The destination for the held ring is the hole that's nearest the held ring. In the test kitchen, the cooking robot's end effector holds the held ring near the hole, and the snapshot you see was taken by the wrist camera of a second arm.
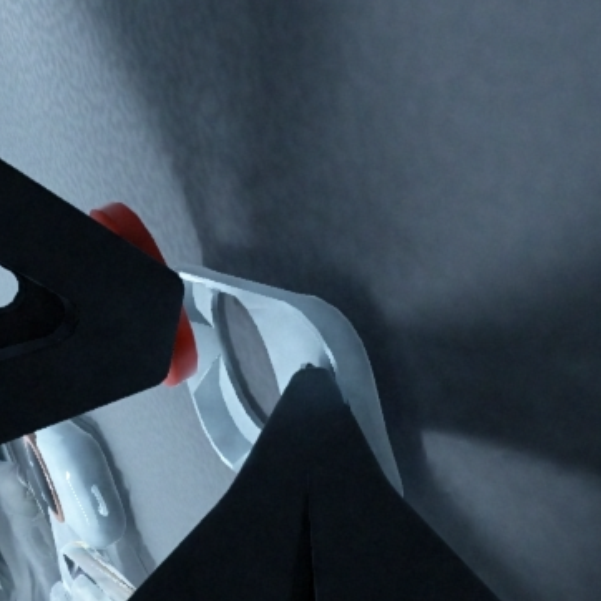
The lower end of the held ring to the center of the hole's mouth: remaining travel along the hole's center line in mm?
6 mm
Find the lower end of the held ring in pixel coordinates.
(153, 288)
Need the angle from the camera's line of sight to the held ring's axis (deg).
75 degrees
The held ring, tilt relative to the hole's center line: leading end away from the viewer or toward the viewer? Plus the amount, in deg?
Toward, 2 degrees
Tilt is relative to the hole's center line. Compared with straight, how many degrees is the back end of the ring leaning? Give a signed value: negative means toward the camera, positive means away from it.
+2°
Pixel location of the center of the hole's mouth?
(257, 397)
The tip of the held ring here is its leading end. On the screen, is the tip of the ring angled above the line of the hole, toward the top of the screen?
Yes
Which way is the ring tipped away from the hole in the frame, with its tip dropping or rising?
rising
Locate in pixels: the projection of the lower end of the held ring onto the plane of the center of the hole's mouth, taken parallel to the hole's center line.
(190, 273)
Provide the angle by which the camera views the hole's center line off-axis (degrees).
69 degrees
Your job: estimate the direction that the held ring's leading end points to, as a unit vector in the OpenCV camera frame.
[0.78, -0.38, 0.50]
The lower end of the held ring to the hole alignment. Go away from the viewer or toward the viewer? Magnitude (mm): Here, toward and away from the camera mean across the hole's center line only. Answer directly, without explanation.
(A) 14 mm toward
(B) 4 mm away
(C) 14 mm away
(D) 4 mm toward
D
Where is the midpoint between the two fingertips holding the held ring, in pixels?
(145, 316)
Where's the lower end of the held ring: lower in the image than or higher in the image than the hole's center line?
Higher
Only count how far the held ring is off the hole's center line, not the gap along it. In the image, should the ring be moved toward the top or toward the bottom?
Bottom
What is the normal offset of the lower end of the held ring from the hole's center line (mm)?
21 mm
